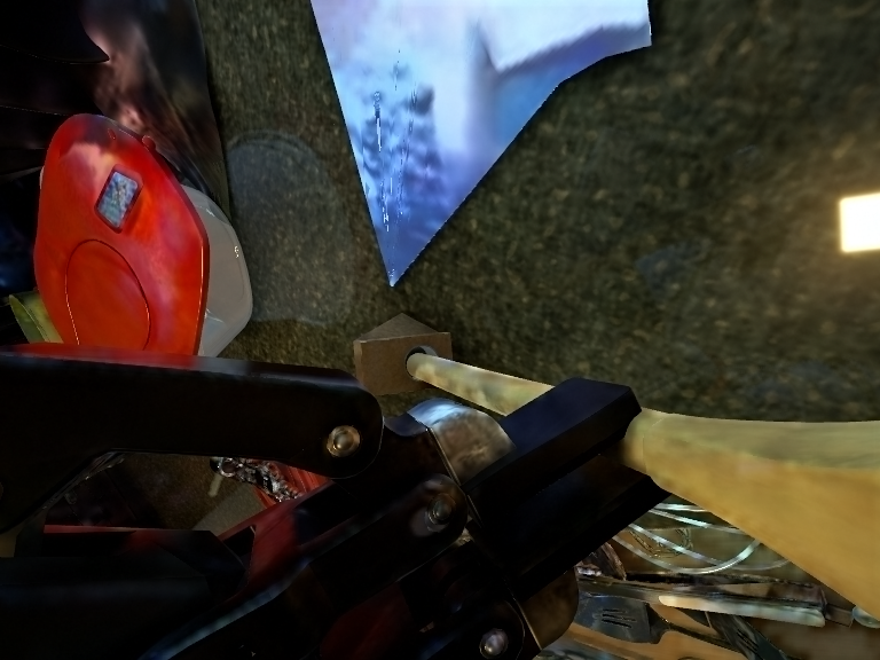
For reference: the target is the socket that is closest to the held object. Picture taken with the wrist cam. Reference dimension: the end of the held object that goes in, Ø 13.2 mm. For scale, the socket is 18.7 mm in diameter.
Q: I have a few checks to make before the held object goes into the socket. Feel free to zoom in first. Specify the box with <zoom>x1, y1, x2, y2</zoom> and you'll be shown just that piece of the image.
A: <zoom>360, 300, 480, 420</zoom>
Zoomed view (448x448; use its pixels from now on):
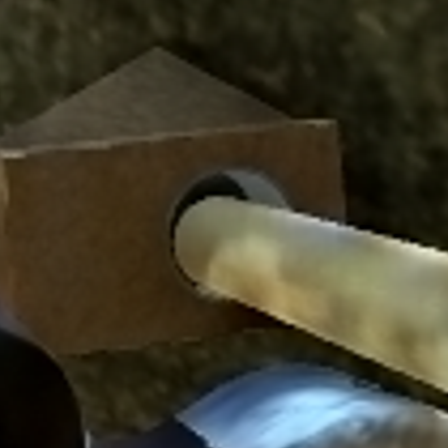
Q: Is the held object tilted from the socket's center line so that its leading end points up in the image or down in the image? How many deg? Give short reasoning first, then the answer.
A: Leading end at (215, 241)
50 mm back along its center line: (322, 273)
If it were straight, that would be at (325, 268)
The difference has a component of 5.6 px down in the image
At about 8.54 px/mm, that's 5.6 / 8.54 = 0.7 mm
Its tail end leans asin(0.7 / 50) = 1° that way, so its leading end points up in the image
Answer: 1 deg up
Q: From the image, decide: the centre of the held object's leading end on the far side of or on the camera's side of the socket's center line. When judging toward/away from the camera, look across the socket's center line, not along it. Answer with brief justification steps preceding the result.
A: Leading end at (215, 241), socket at (232, 235)
Gap along the axis ≈ 1.8 mm
Pushed straight in, it lands at (212, 240)
Its miss has a component of 18.1 px towards the camera
Scale that way ≈ 6.67 px/mm
Offset = 18.1 / 6.67 = 2.7 mm
Answer: camera's side
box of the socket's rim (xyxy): [169, 171, 294, 299]
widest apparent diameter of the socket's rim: 129 px
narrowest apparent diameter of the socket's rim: 123 px
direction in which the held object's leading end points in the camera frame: [-0.29, -0.01, 0.96]
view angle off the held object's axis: 15 deg
